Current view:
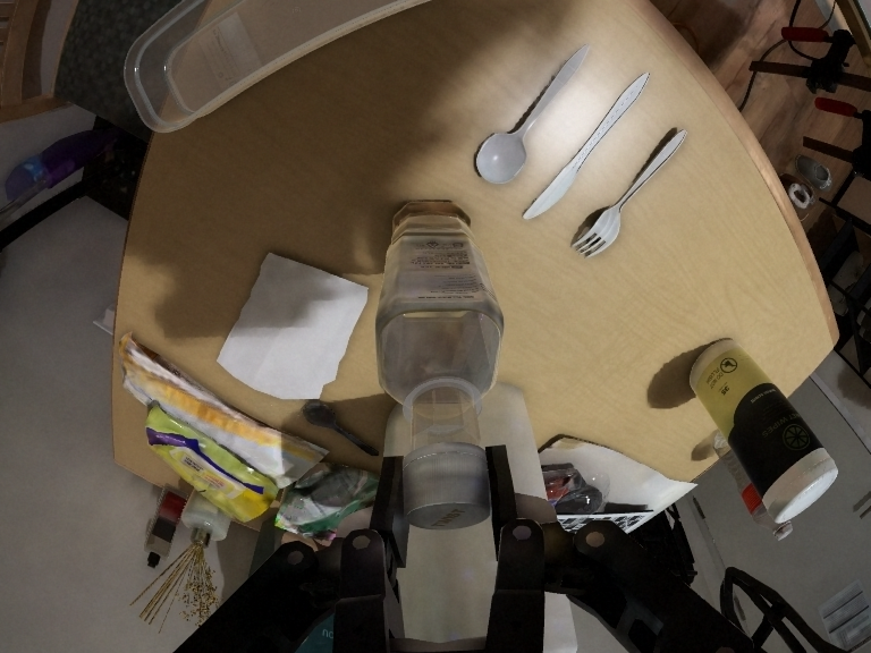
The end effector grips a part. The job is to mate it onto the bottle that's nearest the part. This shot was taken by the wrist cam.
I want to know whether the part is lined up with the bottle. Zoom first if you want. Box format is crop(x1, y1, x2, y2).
crop(340, 390, 500, 550)
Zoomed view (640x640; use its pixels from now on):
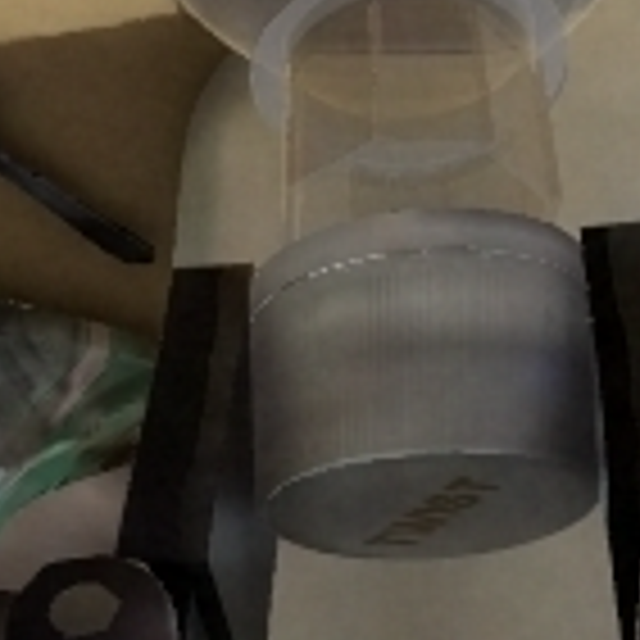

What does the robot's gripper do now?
Tilt the part's rear end 10° toward the viewer, pivoting on its leading end. Move the part 3.5 mm toward the viewer. Then slide it straight on.
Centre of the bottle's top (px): (419, 229)
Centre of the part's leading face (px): (420, 292)
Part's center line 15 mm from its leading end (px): (430, 443)
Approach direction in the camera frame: [-0.03, -0.56, 0.83]
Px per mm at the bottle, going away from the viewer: 6.8
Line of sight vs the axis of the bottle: 51°
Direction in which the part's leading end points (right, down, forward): [-0.04, -0.69, 0.73]
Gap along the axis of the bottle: 4.7 mm
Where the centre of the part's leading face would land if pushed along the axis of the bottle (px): (418, 252)
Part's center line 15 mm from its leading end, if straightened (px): (428, 430)
